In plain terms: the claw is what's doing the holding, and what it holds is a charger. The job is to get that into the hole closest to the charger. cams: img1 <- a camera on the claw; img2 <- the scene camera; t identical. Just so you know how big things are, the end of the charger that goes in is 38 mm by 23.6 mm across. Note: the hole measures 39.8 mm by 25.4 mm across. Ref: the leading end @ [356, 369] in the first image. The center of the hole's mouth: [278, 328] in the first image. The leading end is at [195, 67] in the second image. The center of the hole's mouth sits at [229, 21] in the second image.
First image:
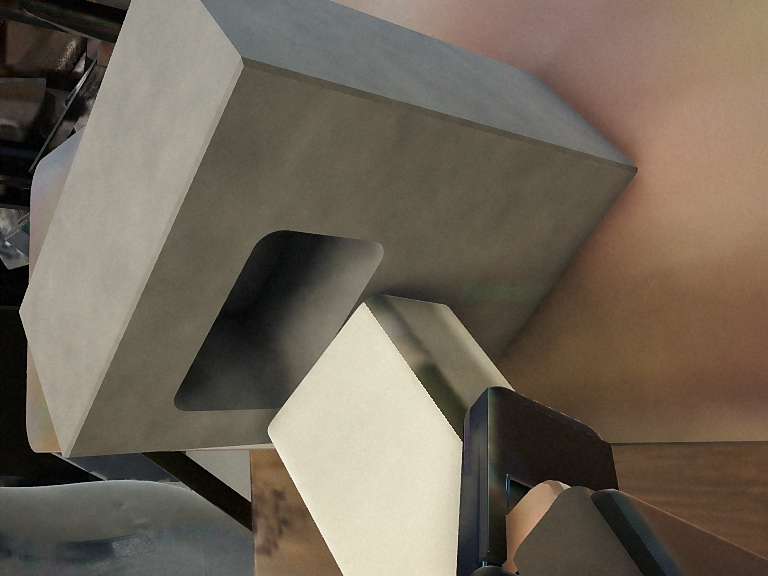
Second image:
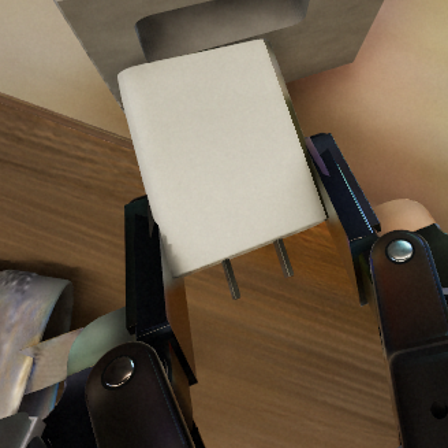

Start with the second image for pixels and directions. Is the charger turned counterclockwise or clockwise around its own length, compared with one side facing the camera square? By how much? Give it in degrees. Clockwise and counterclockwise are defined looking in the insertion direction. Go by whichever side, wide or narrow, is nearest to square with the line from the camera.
Clockwise, 7.7°

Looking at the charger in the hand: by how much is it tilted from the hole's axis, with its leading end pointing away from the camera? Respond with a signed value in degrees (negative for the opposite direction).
-1.5

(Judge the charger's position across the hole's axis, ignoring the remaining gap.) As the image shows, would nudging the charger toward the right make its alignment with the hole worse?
No

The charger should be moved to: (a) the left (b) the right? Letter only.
b

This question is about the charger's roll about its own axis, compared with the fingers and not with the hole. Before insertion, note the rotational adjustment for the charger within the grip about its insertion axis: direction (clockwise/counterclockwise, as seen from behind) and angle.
Counterclockwise, 9.0°

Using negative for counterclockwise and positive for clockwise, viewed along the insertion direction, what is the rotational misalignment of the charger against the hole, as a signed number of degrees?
+5.6°

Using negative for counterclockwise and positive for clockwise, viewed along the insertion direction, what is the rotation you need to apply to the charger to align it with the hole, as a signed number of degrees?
-5.6°

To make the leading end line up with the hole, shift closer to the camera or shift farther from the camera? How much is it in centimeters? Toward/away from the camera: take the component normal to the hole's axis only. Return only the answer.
Closer, 2.1 cm

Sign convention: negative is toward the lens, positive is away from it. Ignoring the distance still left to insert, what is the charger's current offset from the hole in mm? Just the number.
21
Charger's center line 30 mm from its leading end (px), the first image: [438, 497]
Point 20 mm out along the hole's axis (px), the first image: [329, 419]
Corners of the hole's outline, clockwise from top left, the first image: [261, 226], [392, 243], [291, 408], [166, 412]
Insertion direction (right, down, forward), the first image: [-0.46, -0.66, 0.59]
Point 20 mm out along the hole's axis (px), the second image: [255, 99]
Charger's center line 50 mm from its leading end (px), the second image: [253, 258]
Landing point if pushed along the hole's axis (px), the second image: [195, 66]
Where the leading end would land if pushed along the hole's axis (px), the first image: [355, 367]
